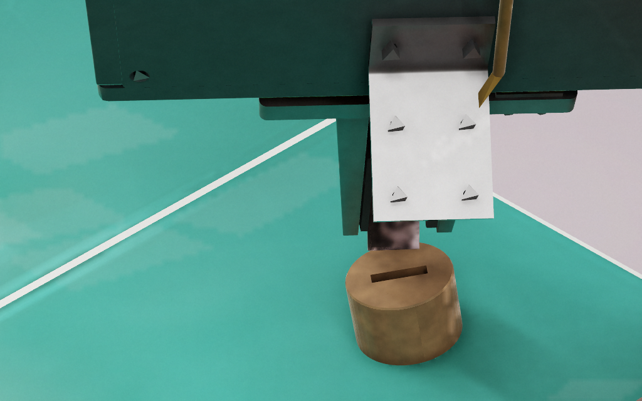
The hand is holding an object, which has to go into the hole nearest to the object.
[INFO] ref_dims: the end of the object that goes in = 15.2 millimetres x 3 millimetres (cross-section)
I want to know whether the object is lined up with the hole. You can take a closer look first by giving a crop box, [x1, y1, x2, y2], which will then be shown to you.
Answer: [340, 190, 450, 300]
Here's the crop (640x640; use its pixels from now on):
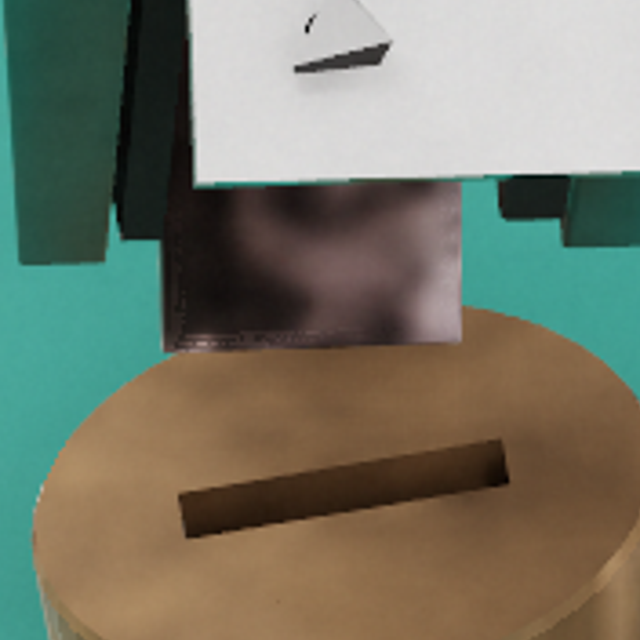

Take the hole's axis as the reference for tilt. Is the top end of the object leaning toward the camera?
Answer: No

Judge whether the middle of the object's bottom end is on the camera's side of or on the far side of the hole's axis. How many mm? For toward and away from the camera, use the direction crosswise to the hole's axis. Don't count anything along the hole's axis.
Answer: far side, 5.2 mm

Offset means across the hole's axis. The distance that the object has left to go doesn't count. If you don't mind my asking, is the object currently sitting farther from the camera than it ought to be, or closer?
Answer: farther
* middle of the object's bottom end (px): [310, 342]
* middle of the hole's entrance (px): [343, 489]
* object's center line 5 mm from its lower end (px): [309, 243]
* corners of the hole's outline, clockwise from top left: [177, 493], [501, 438], [510, 484], [184, 540]
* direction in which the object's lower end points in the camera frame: [0.02, 0.97, 0.25]
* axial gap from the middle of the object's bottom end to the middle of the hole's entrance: 5.2 mm
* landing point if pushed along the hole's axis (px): [325, 426]
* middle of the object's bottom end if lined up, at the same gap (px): [328, 404]
